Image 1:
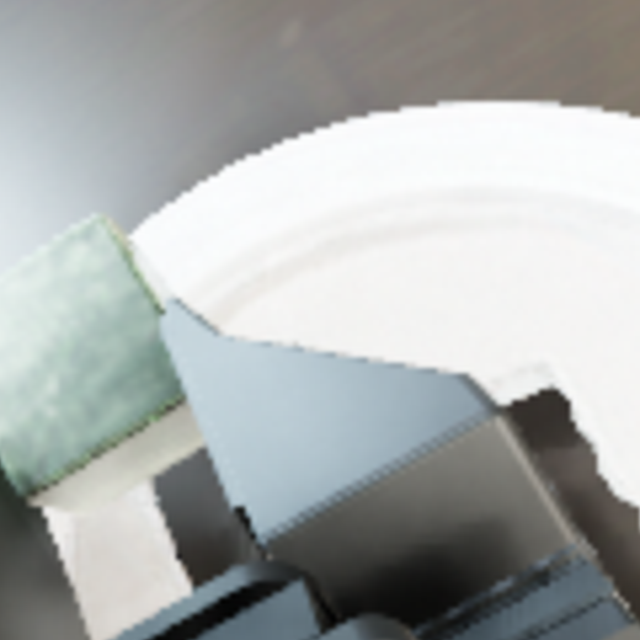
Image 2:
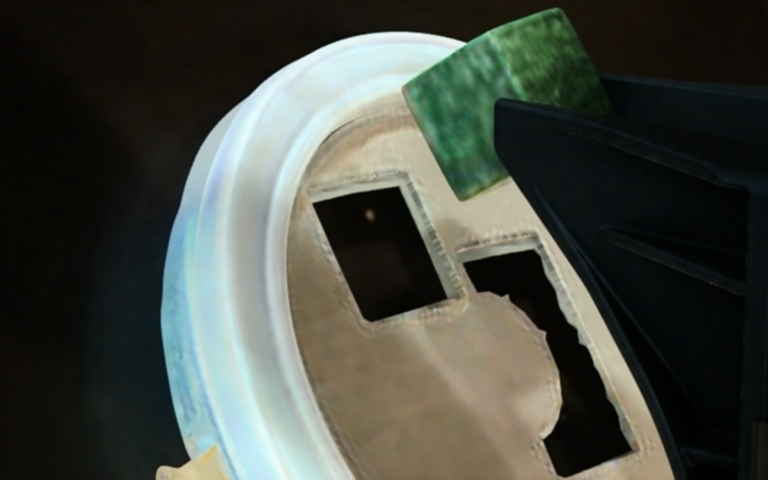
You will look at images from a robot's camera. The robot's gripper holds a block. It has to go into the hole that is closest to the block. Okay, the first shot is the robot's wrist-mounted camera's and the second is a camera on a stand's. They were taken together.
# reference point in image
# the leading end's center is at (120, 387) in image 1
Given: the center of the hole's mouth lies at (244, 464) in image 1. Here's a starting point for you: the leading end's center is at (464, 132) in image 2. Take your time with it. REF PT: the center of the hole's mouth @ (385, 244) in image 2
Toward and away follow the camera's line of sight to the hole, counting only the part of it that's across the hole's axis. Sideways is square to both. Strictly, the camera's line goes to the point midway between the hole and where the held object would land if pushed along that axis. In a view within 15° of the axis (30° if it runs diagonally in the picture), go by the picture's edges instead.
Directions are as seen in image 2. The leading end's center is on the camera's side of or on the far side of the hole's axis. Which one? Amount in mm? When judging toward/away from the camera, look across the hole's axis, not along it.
4.5 mm to the camera's side
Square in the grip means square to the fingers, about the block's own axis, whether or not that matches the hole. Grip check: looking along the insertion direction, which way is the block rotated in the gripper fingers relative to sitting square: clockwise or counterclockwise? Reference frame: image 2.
Counterclockwise
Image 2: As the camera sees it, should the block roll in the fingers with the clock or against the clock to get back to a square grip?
with the clock
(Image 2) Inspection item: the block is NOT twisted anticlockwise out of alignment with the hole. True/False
False
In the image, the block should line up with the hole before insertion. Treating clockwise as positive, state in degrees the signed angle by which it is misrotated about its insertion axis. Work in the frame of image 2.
-6°
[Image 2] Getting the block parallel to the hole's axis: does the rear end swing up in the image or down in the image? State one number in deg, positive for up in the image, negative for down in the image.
3
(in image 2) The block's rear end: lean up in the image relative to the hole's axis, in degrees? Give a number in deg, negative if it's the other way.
-3
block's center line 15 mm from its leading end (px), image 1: (92, 370)
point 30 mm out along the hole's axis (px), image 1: (204, 437)
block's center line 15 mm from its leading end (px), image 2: (511, 103)
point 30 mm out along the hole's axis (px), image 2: (470, 188)
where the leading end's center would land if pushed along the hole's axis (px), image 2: (348, 211)
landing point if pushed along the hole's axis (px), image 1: (187, 431)
